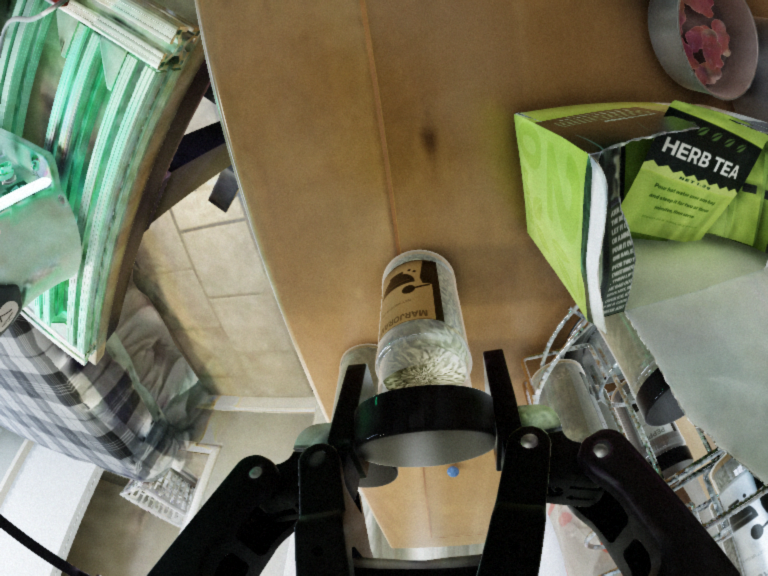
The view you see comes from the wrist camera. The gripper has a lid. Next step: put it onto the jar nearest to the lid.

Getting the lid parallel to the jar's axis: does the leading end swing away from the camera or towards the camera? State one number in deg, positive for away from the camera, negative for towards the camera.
14
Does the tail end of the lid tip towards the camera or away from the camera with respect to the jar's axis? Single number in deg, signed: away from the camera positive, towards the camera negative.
14
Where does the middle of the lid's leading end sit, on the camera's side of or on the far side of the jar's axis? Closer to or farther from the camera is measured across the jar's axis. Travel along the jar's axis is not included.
Camera's side
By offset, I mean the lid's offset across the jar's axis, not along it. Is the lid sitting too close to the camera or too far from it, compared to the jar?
Too close
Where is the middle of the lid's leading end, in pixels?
(425, 414)
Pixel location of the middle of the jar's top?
(424, 377)
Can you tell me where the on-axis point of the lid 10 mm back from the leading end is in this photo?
(427, 444)
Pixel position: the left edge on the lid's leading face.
(355, 418)
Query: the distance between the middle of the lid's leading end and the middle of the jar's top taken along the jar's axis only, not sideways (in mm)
37.7 mm
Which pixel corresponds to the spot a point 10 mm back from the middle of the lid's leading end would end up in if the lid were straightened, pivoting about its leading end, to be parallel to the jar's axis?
(426, 440)
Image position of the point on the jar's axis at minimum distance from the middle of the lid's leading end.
(427, 452)
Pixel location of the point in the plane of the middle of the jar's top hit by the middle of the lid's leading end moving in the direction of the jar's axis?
(421, 334)
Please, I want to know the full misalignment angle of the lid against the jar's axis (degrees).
14 deg
